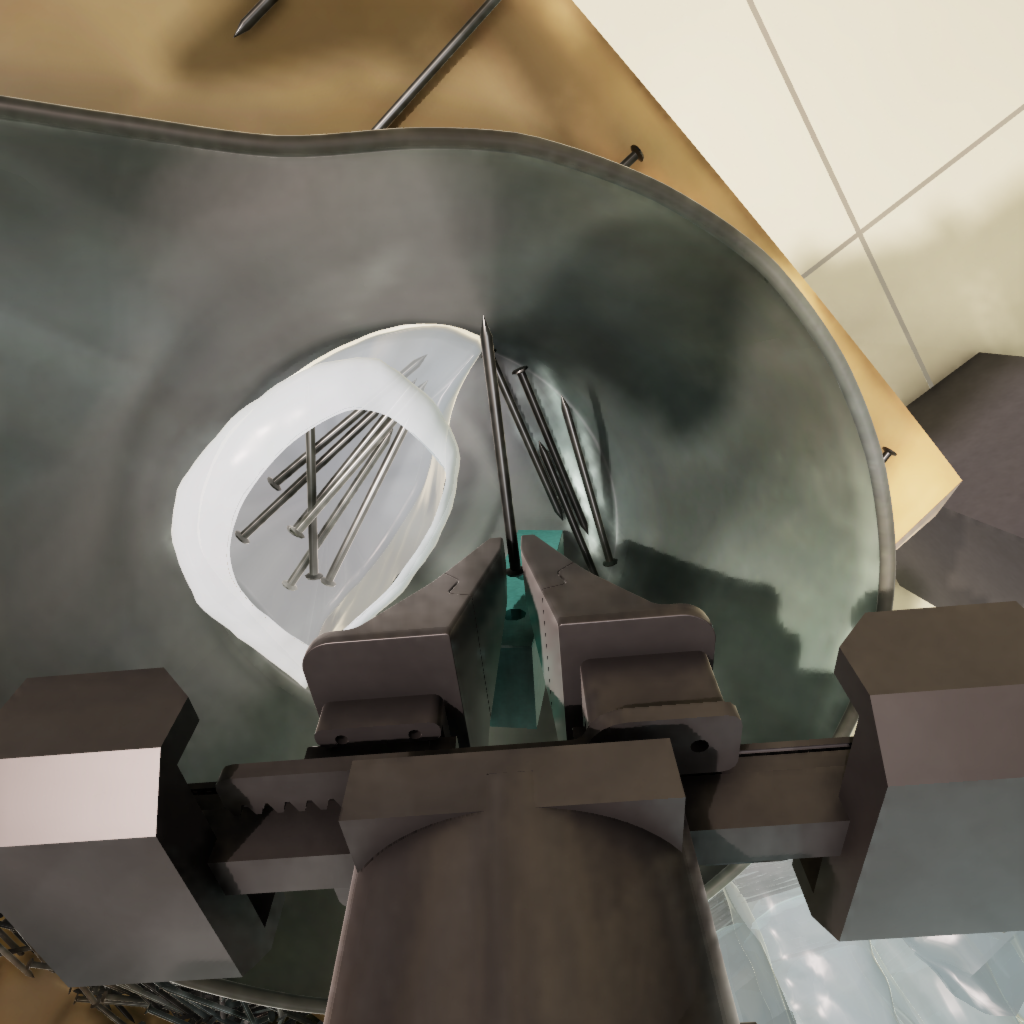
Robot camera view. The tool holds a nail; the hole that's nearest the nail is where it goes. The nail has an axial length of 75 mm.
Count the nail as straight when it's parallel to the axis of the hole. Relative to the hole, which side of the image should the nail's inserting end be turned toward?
Left
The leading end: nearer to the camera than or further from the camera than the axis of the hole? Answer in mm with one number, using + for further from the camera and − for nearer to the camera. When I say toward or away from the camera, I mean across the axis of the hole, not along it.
2
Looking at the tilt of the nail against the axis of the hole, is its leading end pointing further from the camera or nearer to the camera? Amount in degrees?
0°
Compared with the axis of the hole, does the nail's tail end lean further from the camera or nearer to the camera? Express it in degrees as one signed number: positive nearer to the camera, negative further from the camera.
0
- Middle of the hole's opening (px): (513, 614)
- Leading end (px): (516, 573)
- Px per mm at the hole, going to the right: 3.3
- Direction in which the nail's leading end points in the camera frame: [0.12, 0.94, 0.33]
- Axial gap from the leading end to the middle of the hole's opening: 13 mm
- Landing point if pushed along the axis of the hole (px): (518, 611)
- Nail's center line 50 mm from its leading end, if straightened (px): (505, 407)
